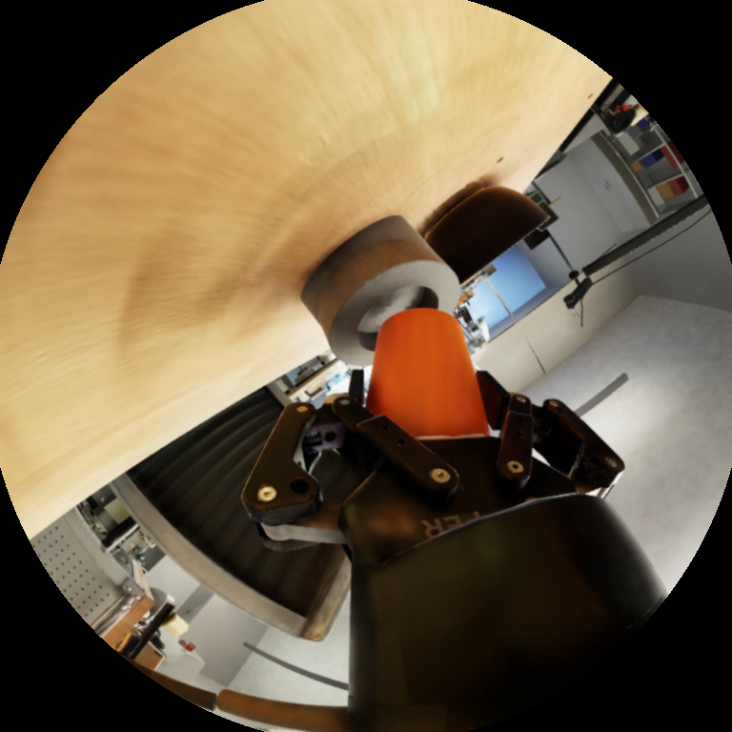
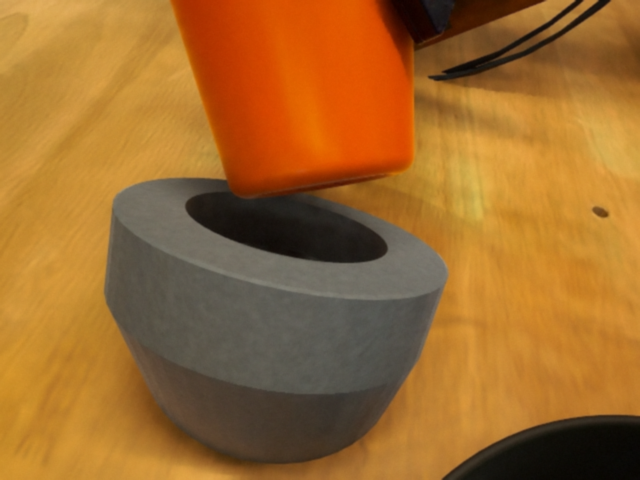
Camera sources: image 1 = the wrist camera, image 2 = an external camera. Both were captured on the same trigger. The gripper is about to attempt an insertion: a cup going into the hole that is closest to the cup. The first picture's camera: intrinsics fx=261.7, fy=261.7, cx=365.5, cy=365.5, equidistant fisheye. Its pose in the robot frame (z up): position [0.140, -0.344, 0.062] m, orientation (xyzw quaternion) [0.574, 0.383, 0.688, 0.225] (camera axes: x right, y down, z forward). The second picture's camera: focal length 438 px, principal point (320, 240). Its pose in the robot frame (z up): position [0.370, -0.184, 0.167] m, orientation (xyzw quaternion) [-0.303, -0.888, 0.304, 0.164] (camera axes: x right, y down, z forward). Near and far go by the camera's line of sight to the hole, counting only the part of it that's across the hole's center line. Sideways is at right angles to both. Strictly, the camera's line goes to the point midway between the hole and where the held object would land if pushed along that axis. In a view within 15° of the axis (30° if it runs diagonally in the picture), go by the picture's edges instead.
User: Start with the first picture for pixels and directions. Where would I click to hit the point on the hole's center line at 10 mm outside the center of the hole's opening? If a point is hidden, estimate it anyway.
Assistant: (406, 331)

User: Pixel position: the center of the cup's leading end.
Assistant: (419, 330)

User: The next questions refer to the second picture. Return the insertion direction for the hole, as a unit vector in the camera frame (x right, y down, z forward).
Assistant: [-0.23, 0.93, 0.29]

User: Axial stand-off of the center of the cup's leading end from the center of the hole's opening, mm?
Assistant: 14.4 mm

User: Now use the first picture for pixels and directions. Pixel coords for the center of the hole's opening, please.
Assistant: (399, 321)

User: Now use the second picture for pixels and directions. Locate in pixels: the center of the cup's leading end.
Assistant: (323, 186)

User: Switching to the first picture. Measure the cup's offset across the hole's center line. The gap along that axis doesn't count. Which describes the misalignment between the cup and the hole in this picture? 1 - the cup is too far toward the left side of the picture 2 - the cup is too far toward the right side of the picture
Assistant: 2

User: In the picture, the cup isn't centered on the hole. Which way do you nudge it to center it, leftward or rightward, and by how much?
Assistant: Leftward, 8.4 mm

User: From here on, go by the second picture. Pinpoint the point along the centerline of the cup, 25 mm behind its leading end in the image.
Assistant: (310, 105)

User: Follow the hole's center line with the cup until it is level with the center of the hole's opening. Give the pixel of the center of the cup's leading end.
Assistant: (312, 229)

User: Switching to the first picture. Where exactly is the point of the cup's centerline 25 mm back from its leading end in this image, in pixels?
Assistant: (421, 363)

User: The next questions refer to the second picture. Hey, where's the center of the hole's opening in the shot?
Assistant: (289, 221)

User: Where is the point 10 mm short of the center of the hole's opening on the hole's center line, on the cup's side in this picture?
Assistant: (296, 192)

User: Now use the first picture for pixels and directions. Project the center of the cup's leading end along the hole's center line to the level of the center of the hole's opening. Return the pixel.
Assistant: (409, 315)

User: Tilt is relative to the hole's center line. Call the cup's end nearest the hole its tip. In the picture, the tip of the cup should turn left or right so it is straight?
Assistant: left

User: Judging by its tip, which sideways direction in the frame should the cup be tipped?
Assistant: Left
